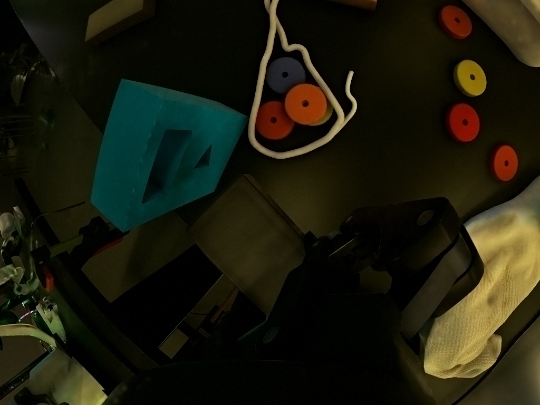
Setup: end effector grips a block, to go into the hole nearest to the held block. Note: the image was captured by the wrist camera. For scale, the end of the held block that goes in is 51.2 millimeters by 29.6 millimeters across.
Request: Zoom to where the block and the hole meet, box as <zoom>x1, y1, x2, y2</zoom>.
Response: <zoom>70, 70, 380, 380</zoom>
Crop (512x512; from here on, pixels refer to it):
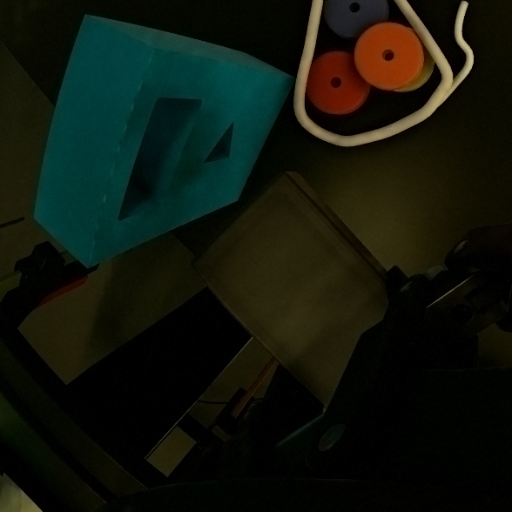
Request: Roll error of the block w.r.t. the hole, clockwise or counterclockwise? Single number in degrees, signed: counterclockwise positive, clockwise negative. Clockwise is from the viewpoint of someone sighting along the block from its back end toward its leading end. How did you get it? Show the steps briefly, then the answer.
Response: Across its leading end, its midline runs from [200, 254] to [289, 169]
Matched to the hole, that would run from [206, 251] to [285, 170]
So it's rolled about 13° clockwise
Answer: -13
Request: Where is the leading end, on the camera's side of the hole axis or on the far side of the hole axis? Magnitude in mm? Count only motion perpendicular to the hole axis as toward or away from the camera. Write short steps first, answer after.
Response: Leading end at [242, 213], hole at [159, 158]
Gap along the axis ≈ 40.1 mm
Pushed straight in, it lands at [166, 163]
Its miss has a component of 8.7 px away from the camera
Scale that way ≈ 1.2 px/mm
Offset = 8.7 / 1.2 = 7.2 mm
Answer: 7.2 mm to the far side
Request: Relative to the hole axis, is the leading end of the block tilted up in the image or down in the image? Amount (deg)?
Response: 16° up
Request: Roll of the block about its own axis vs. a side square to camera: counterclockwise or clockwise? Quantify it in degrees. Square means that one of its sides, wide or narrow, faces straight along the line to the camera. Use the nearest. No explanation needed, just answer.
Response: 16° counterclockwise
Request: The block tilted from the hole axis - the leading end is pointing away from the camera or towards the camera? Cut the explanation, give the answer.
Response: Towards
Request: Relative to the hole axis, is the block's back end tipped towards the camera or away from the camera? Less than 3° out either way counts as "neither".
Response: Away
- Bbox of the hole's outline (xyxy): [117, 97, 203, 221]
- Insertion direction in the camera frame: [-0.85, -0.52, 0.10]
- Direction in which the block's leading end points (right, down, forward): [-0.67, -0.74, -0.02]
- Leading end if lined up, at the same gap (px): [238, 210]
